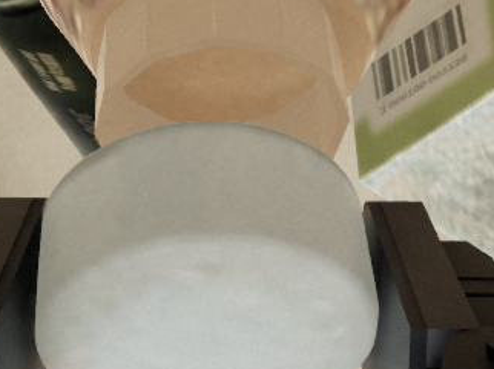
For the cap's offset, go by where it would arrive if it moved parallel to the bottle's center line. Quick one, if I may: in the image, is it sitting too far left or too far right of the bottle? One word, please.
left

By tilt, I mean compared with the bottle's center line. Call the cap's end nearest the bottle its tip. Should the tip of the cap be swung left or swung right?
It should be swung right.

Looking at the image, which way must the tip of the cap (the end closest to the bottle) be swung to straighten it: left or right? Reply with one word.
right
